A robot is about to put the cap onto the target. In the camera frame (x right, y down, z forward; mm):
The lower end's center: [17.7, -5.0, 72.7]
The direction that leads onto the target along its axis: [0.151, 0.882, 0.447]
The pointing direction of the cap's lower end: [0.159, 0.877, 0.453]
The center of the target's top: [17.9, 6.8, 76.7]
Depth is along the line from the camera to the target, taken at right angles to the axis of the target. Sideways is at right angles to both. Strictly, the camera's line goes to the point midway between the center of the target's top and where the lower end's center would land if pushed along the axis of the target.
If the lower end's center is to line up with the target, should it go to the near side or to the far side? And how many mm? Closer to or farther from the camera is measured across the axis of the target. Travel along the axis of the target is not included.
2.0 mm to the near side
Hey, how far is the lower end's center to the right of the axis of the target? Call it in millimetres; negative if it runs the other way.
1.2
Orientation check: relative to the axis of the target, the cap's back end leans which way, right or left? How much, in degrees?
0 degrees
